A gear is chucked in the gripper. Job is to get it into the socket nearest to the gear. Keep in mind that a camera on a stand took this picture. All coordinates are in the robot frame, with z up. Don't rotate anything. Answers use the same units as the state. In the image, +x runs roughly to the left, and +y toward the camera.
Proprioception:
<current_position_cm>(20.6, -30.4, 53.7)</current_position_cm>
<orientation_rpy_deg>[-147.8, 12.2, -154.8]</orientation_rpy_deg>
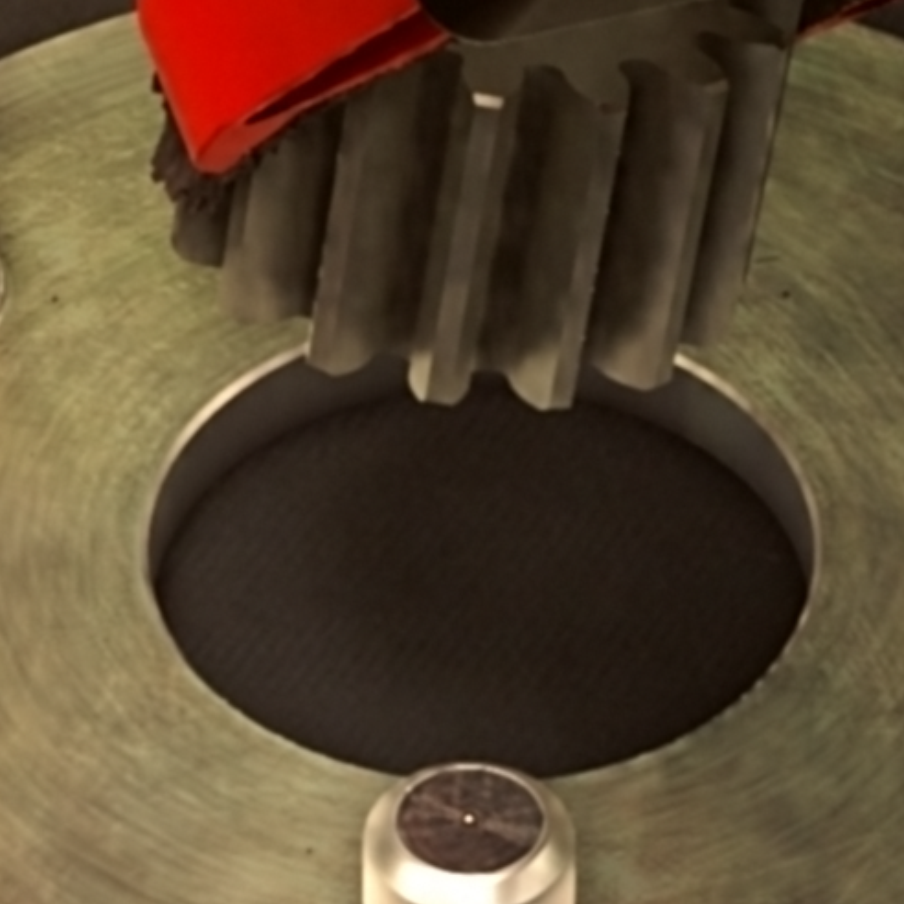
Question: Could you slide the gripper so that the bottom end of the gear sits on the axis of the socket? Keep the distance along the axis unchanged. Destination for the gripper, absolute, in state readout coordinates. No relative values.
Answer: (20.4, -30.6, 53.7)

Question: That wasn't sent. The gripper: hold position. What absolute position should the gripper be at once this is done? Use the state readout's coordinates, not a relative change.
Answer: (20.6, -30.4, 53.7)

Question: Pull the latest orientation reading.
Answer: [-147.8, 12.2, -154.8]
